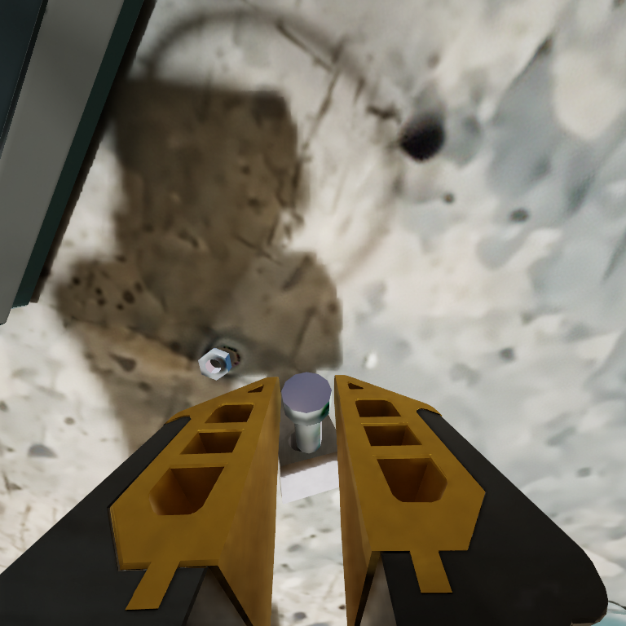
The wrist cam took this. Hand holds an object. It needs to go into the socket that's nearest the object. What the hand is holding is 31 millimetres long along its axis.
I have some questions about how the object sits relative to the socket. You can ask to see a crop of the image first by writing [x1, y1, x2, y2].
[230, 320, 410, 500]
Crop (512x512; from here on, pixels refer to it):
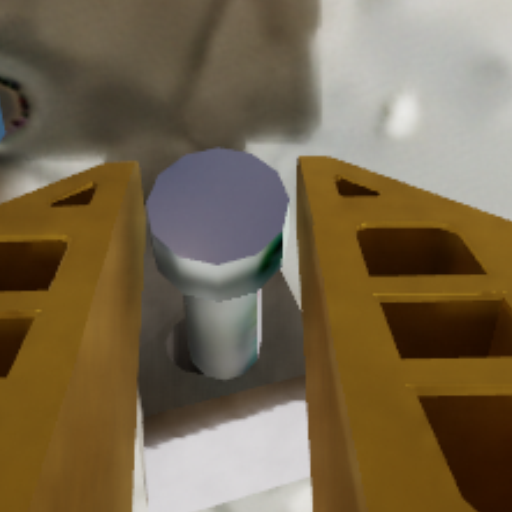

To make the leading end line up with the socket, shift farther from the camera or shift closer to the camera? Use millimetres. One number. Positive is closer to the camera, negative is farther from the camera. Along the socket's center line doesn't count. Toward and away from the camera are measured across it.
-5.6

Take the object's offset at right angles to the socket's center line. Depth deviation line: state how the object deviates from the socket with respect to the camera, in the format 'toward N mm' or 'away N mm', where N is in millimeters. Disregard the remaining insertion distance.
toward 5.6 mm

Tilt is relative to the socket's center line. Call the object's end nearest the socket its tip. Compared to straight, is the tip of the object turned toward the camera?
No

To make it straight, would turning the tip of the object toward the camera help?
Yes

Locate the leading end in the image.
(224, 341)

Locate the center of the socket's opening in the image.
(205, 341)

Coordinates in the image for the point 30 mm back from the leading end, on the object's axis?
(218, 206)

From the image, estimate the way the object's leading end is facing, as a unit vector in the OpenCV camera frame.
[0.02, 0.85, 0.52]

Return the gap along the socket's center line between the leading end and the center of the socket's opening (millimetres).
5.0 mm

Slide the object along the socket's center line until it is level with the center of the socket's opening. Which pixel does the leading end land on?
(225, 369)
